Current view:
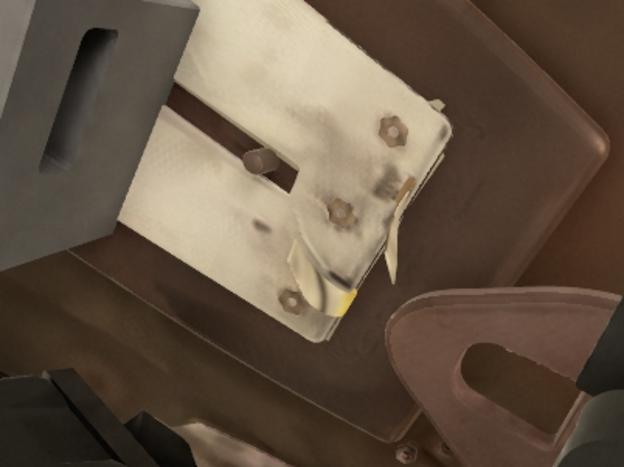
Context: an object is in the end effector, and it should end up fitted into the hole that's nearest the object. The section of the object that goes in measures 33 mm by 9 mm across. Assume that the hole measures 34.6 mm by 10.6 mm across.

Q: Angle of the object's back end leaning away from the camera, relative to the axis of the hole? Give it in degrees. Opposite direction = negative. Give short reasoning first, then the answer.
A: If it were straight, the object would be seen about 88° from end-on
It's seen about 80° from end-on
Its back end leans 88 - 80 = 8° towards the camera, so its leading end points away from the camera
=> -8
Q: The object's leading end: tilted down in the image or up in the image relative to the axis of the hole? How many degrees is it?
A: Down, 7 deg
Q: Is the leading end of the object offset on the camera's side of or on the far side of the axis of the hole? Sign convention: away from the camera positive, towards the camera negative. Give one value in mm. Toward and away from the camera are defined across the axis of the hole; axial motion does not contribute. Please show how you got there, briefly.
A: Leading end at [390, 319], hole at [77, 104]
Gap along the axis ≈ 75.6 mm
Pushed straight in, it lands at [86, 112]
Its miss has a component of 12.3 px away from the camera
Scale that way ≈ 2.74 px/mm
Offset = 12.3 / 2.74 = 4.5 mm
=> 4.5
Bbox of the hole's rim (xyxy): [35, 26, 120, 176]
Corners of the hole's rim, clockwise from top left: [85, 26], [120, 30], [69, 170], [35, 176]
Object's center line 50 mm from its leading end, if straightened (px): [549, 427]
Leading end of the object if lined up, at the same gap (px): [390, 318]
